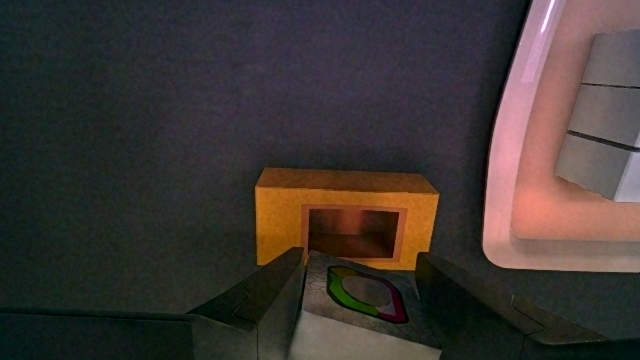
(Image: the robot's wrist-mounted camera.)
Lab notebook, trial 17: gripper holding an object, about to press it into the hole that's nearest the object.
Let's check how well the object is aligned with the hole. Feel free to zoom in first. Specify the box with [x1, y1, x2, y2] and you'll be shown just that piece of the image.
[210, 100, 470, 360]
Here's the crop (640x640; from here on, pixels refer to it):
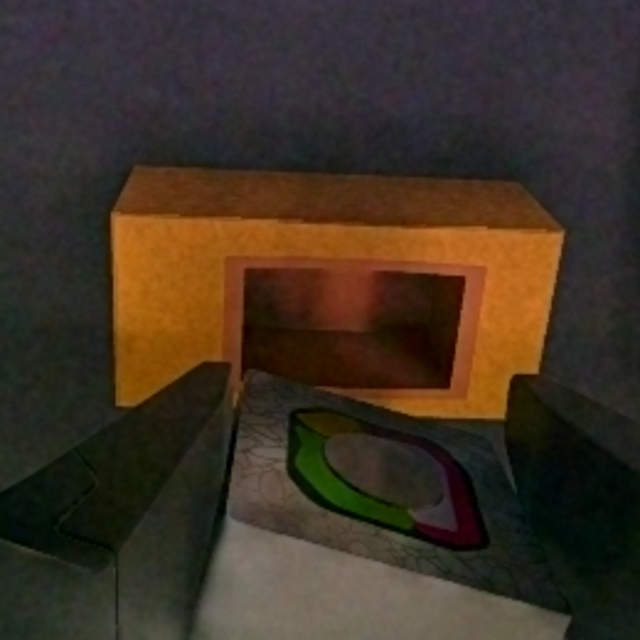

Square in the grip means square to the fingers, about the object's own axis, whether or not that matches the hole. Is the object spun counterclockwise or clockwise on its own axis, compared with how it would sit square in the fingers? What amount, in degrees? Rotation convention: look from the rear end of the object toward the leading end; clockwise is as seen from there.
14.8 degrees clockwise

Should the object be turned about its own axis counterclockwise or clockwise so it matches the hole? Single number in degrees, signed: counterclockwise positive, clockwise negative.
13.7

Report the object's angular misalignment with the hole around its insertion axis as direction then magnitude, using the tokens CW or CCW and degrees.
CW 13.7

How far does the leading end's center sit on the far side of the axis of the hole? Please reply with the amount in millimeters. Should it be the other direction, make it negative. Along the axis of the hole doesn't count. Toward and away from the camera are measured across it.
3.2

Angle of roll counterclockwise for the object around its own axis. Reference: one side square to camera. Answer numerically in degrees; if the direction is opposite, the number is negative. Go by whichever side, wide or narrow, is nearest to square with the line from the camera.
-23.8

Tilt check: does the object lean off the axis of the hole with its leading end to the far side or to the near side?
far side

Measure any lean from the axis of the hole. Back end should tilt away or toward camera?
away

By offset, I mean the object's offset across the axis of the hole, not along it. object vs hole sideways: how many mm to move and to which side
4.6 mm, right

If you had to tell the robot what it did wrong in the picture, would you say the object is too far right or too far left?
I'd say it's too far left.

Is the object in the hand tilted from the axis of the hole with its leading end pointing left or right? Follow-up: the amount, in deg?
0.7 degrees right

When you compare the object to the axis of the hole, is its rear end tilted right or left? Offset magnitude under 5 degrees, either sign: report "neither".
neither

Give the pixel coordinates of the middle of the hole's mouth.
[350, 330]

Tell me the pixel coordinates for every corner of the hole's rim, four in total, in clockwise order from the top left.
[244, 265], [466, 274], [449, 391], [239, 384]

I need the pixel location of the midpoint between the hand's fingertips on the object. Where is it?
[358, 404]

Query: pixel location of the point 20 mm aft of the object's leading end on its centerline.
[356, 548]

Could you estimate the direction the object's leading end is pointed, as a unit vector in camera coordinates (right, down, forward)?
[0.03, -0.19, 0.98]

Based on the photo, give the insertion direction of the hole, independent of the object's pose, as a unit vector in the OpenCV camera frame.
[-0.01, -0.34, 0.94]

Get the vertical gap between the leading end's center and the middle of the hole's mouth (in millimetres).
33.6

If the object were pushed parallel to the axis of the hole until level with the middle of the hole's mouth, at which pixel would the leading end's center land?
[329, 349]

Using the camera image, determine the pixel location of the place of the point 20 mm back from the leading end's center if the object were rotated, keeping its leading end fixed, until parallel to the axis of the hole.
[362, 569]

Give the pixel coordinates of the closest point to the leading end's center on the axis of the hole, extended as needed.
[374, 443]
